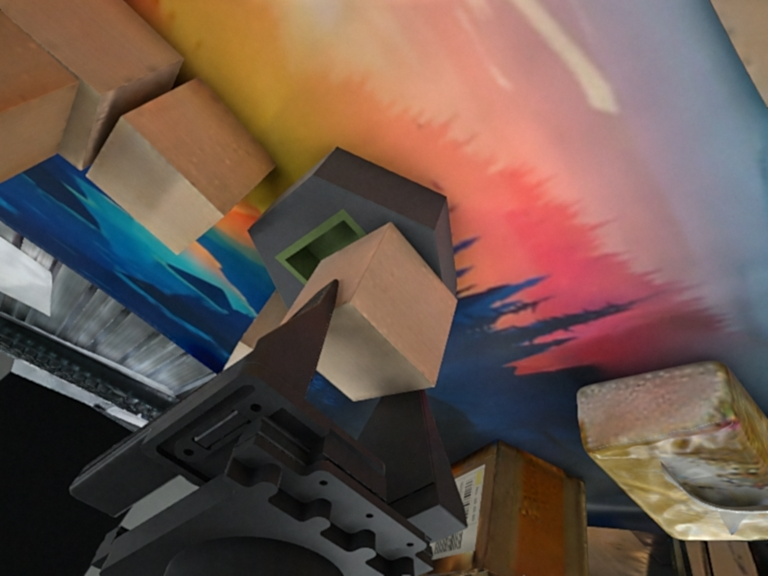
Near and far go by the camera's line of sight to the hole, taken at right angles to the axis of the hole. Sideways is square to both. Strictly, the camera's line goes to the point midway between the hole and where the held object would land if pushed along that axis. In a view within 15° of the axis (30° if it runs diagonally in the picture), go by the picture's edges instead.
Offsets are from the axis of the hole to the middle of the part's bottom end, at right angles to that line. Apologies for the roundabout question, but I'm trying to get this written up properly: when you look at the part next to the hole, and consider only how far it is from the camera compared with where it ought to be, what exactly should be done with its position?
Move it farther from the camera
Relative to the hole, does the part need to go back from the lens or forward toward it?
Back from the lens, 16 mm.
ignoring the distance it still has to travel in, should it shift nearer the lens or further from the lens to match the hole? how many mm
further from the lens, 16 mm
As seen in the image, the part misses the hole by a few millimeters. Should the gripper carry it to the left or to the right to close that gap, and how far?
To the left, 22 mm
